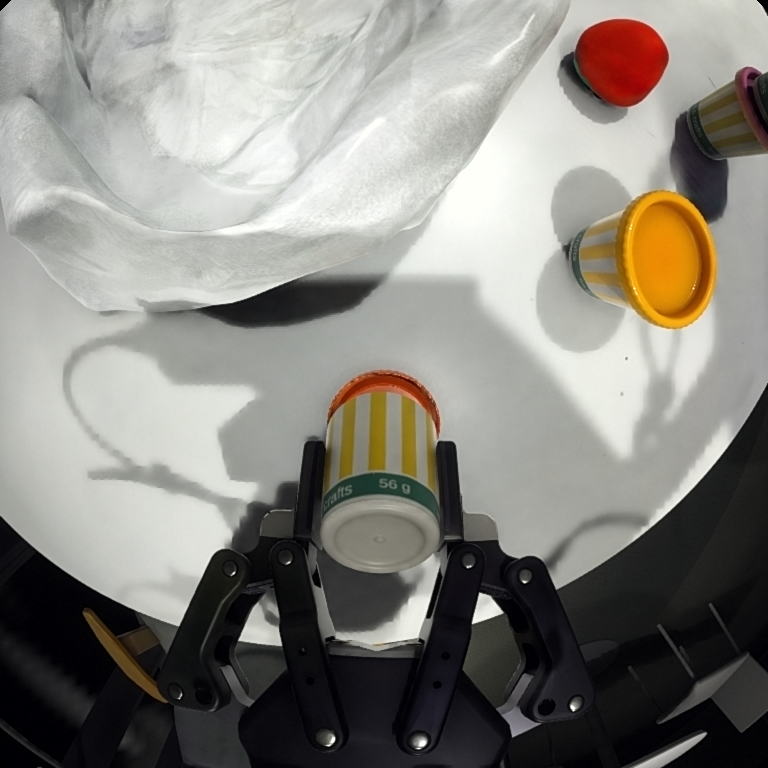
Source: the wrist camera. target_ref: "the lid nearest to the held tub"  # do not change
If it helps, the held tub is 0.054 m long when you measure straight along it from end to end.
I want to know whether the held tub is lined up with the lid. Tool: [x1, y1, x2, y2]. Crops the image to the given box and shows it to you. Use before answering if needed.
[220, 330, 510, 620]
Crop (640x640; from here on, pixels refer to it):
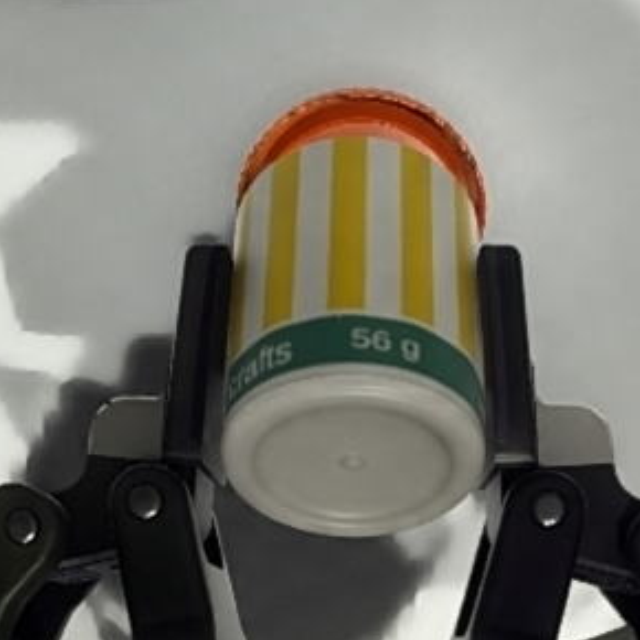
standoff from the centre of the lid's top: 11.4 mm
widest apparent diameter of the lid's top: 207 px
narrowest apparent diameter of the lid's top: 187 px
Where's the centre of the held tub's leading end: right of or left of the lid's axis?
left
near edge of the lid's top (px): [363, 117]
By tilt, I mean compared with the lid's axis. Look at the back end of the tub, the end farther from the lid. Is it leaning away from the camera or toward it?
Away
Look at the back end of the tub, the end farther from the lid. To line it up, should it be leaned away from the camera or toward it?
Toward it
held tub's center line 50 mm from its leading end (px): [352, 450]
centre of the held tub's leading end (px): [356, 240]
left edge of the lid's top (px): [257, 214]
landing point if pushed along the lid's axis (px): [357, 217]
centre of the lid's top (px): [361, 217]
